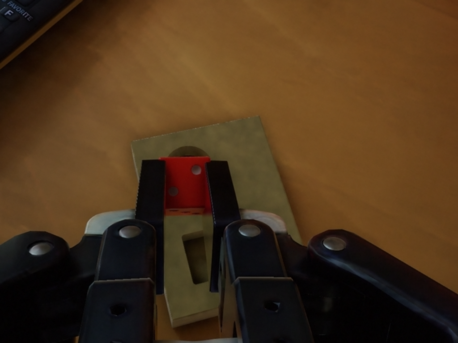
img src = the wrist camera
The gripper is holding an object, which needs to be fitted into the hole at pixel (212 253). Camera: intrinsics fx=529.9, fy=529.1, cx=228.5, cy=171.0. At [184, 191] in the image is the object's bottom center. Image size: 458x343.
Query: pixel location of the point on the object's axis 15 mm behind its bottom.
[184, 182]
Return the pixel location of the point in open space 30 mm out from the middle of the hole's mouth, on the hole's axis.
[219, 230]
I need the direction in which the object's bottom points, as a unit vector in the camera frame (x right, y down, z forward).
[-0.09, 0.23, 0.97]
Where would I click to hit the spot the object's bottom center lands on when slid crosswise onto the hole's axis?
[219, 228]
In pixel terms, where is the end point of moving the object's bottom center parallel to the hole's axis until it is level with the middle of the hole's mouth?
[182, 221]
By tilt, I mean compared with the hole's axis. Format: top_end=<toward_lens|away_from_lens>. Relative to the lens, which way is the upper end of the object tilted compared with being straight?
top_end=toward_lens
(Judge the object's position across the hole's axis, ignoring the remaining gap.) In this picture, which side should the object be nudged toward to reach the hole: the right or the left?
It should be nudged toward the right.
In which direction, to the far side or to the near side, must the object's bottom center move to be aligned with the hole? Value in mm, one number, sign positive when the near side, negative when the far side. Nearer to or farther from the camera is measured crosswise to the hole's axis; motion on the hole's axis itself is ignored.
10.3
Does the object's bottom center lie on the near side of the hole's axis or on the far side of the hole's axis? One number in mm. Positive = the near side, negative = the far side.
-10.3
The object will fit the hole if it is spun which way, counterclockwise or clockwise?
counterclockwise
